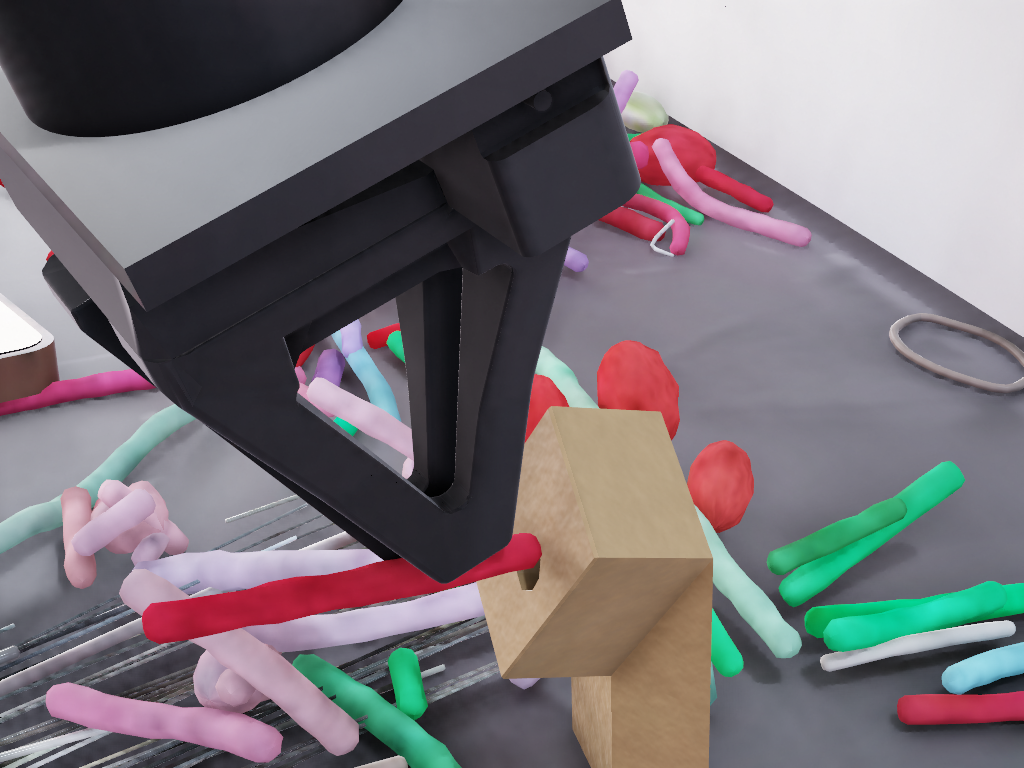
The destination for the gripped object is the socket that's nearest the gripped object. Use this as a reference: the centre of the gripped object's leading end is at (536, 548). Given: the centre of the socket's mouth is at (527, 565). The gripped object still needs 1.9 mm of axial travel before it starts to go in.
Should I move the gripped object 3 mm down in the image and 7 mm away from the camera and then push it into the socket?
No. Swing the gripped object's rear end 10° up in the image and 4° away from the camera, pivoting on its leading end. Then make that move, and push it straight in.
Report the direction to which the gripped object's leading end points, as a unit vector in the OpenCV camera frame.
[0.85, -0.12, 0.52]
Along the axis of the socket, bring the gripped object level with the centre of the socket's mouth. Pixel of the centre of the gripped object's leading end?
(546, 548)
